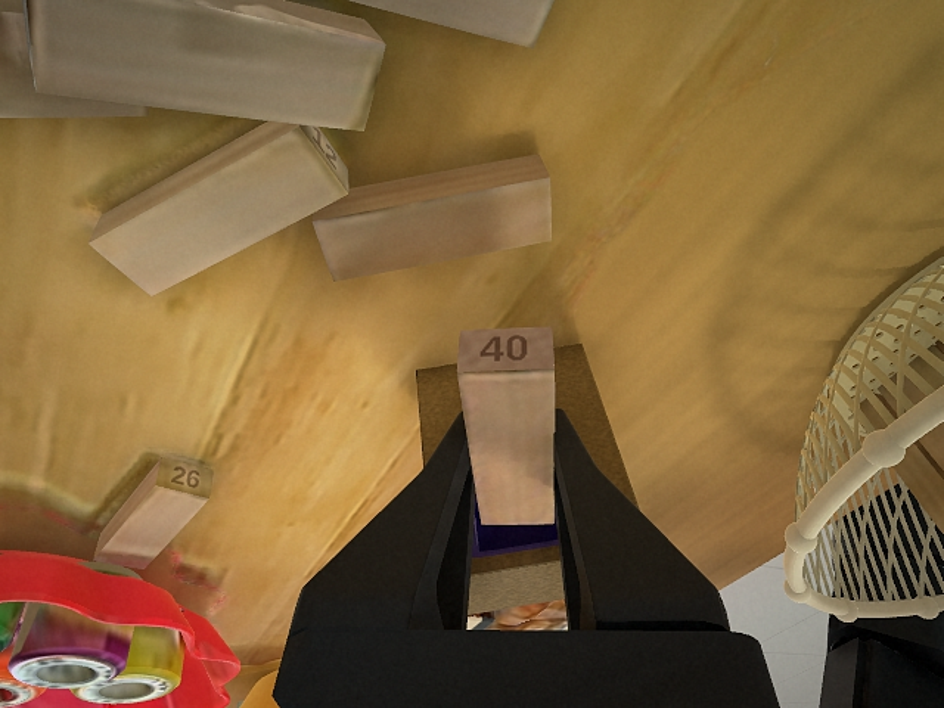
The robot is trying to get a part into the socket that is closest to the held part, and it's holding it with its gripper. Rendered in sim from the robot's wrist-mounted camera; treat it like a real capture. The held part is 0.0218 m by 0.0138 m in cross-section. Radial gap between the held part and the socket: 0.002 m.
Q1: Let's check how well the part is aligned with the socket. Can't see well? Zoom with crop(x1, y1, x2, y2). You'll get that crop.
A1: crop(380, 370, 660, 650)
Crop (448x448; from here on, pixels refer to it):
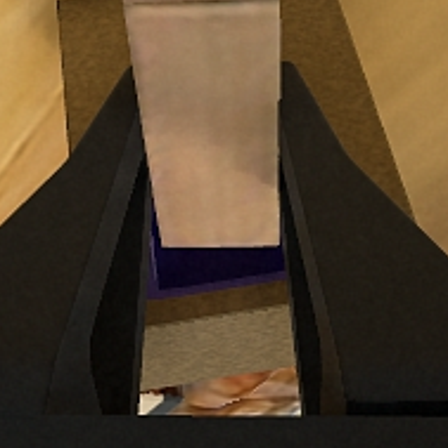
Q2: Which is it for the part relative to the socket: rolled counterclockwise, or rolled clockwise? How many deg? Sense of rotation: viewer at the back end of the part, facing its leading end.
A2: 9 degrees clockwise
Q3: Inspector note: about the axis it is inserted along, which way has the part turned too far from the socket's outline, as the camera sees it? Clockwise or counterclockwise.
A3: clockwise
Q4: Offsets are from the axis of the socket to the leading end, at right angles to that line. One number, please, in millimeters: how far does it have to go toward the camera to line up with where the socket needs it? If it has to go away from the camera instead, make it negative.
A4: +2 mm
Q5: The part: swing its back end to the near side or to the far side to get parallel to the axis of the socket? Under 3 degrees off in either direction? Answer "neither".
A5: neither
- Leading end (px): (219, 215)
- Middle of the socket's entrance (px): (218, 236)
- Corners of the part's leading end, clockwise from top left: (163, 185), (275, 183), (279, 246), (161, 247)
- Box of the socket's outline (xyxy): [145, 185, 296, 291]
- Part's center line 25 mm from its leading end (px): (213, 137)
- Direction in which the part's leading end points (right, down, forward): [0.09, 0.70, 0.71]
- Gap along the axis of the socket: 5 mm
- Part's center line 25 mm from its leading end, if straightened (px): (212, 140)
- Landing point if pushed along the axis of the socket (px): (221, 227)
